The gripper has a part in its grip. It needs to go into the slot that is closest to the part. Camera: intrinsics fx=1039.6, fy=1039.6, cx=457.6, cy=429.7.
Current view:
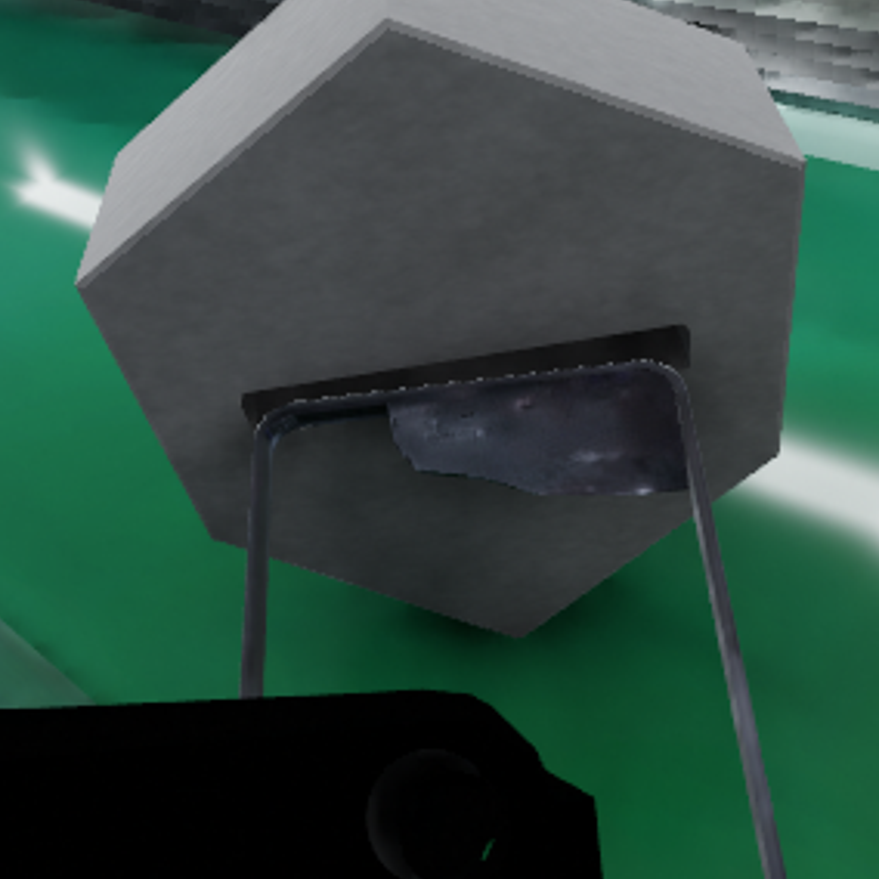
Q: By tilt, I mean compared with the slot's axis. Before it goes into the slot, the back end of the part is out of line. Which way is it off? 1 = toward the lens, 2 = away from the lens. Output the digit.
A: 2
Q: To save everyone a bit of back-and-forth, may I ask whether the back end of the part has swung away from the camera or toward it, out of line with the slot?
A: Away
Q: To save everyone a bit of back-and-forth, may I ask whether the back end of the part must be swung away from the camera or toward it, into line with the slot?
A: Toward
